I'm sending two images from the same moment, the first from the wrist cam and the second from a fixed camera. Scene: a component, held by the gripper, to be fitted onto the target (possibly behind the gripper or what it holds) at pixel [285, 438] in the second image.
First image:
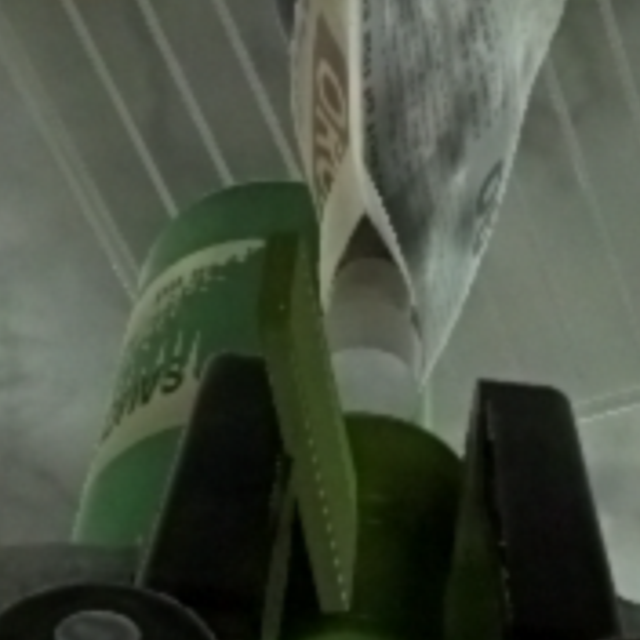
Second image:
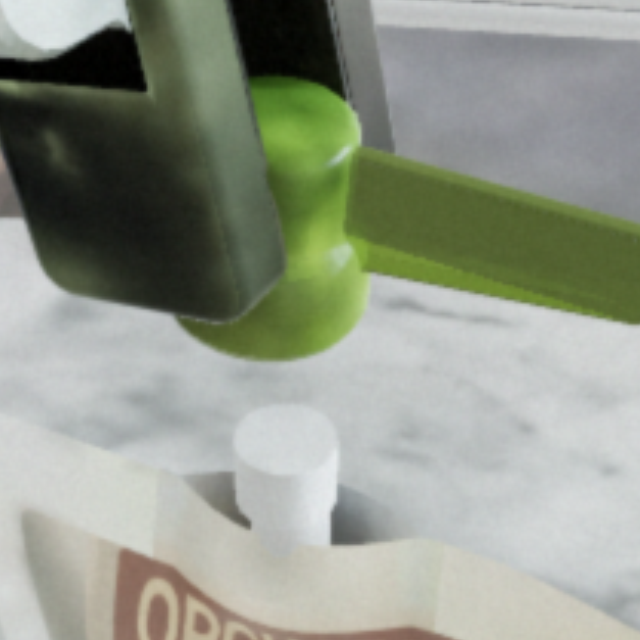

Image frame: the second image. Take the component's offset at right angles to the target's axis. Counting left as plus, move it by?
-1.9 mm
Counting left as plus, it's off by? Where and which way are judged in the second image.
1.9 mm
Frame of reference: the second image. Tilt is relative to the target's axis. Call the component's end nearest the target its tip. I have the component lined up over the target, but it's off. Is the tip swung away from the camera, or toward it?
Away from the camera.
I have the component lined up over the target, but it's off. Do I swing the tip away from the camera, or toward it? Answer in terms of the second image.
Toward the camera.
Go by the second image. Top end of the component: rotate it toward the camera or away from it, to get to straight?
Away
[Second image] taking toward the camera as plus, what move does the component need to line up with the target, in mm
+1.6 mm
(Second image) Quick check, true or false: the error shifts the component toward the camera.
False
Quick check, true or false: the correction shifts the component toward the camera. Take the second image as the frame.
True
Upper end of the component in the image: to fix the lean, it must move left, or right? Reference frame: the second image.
left
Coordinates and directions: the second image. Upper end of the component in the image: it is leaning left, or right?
right
